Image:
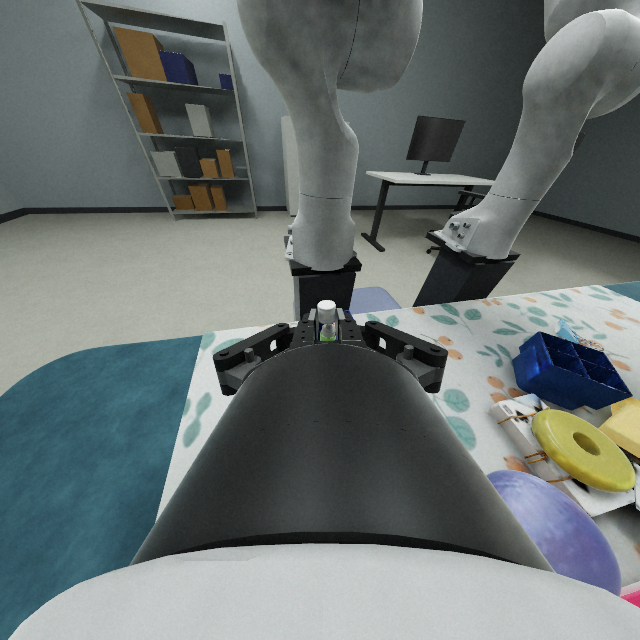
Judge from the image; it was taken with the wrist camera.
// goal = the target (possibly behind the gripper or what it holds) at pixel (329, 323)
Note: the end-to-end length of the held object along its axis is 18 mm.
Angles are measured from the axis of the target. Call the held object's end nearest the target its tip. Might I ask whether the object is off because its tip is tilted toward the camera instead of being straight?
Yes

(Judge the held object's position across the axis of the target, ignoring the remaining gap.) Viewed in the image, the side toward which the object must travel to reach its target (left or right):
Right

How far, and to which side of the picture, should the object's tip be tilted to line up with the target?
6° to the left

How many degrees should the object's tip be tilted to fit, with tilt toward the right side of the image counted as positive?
-6°
